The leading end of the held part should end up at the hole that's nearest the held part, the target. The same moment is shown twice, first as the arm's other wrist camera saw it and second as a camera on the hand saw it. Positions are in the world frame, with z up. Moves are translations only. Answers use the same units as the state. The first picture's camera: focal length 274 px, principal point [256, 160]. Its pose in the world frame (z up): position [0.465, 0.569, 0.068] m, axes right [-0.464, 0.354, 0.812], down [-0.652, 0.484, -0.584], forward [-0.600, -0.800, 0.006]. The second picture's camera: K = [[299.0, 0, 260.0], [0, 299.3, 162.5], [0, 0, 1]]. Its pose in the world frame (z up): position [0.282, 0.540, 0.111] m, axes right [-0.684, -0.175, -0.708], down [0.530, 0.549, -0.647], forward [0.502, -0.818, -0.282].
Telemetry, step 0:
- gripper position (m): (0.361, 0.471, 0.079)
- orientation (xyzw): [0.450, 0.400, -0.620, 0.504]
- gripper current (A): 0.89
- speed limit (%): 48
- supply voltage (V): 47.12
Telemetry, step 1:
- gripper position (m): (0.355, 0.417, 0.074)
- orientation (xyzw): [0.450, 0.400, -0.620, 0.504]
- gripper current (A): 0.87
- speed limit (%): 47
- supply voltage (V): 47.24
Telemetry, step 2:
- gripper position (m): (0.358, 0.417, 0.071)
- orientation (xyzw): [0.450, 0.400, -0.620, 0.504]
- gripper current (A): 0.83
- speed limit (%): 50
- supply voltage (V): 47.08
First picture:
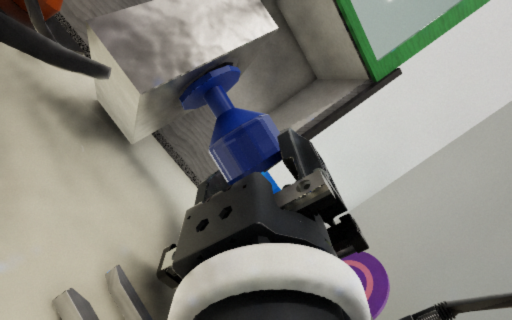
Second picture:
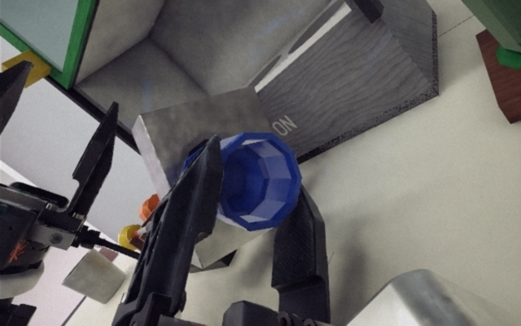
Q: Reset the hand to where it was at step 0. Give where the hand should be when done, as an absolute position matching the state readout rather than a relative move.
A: (0.361, 0.471, 0.079)

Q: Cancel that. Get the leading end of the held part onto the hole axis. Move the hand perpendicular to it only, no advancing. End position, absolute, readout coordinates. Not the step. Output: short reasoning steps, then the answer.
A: Now at (0.358, 0.417, 0.071)
Move by (-0.005, -0.007, 0.000)
x: 0.358 - 0.005 = 0.353
y: 0.417 - 0.007 = 0.410
z: 0.071 + 0.000 = 0.071
So: (0.353, 0.410, 0.071)
